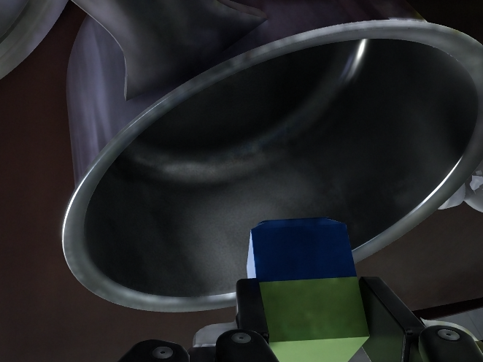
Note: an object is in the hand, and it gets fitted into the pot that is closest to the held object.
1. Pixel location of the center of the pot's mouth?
[284, 207]

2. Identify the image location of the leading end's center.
[290, 235]

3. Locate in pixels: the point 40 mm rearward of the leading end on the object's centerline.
[307, 344]

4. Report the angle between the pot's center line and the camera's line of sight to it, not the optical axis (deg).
62 degrees

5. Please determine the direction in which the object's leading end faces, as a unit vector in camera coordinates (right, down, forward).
[-0.05, -0.86, 0.50]

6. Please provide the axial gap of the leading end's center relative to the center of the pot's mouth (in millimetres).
6 mm

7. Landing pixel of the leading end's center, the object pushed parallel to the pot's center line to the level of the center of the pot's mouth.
[285, 222]

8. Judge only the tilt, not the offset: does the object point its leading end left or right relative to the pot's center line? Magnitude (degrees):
Right, 13 degrees

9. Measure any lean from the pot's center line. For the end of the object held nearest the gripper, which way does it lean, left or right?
left

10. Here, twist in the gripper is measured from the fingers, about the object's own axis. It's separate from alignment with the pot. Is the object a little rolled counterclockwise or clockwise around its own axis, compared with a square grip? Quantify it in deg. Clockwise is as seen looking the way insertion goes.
Counterclockwise, 1 degree

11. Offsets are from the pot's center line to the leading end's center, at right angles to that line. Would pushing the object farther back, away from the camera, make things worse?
Yes

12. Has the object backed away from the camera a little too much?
Yes

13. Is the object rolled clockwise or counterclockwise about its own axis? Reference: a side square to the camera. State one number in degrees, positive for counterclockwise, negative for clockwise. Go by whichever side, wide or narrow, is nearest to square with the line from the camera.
-11
